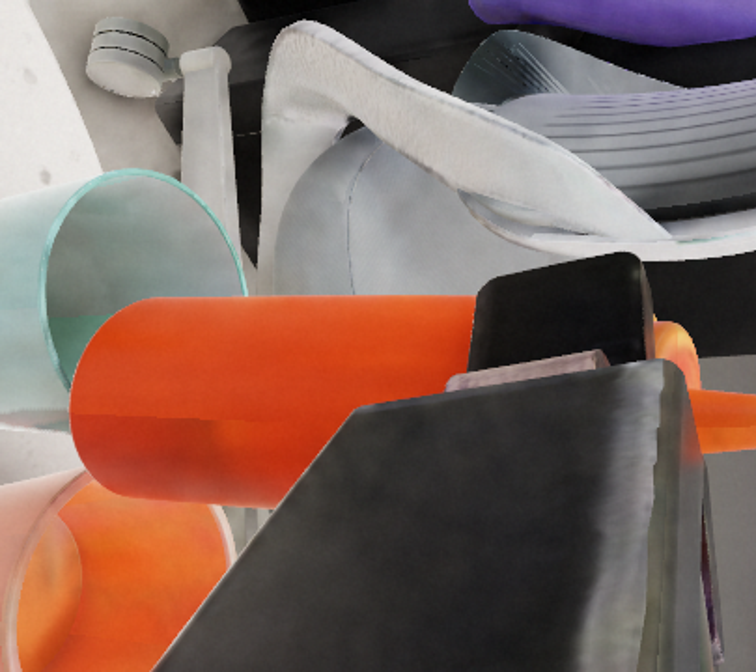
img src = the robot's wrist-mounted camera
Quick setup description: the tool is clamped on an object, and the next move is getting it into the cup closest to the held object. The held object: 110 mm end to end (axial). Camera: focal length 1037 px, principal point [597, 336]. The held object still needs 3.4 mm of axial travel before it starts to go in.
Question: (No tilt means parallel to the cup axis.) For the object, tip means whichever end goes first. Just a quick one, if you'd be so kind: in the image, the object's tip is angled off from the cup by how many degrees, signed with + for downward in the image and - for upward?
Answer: -8°

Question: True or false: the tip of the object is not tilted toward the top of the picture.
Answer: False

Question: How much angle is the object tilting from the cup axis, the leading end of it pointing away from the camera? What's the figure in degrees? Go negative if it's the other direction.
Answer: +1

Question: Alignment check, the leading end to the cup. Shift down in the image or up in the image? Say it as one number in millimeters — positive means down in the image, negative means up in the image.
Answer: -15

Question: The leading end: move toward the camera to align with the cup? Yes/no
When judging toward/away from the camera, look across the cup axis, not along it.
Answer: No

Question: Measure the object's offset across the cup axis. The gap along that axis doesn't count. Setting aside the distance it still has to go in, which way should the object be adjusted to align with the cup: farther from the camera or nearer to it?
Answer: Farther
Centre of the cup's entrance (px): [157, 306]
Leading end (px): [151, 396]
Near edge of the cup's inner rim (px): [43, 307]
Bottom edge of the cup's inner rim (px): [166, 438]
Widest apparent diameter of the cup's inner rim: 263 px
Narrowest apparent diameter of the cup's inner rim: 198 px
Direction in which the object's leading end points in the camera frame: [-0.92, -0.08, 0.38]
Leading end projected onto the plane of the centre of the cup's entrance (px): [135, 397]
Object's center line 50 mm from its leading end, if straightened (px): [406, 385]
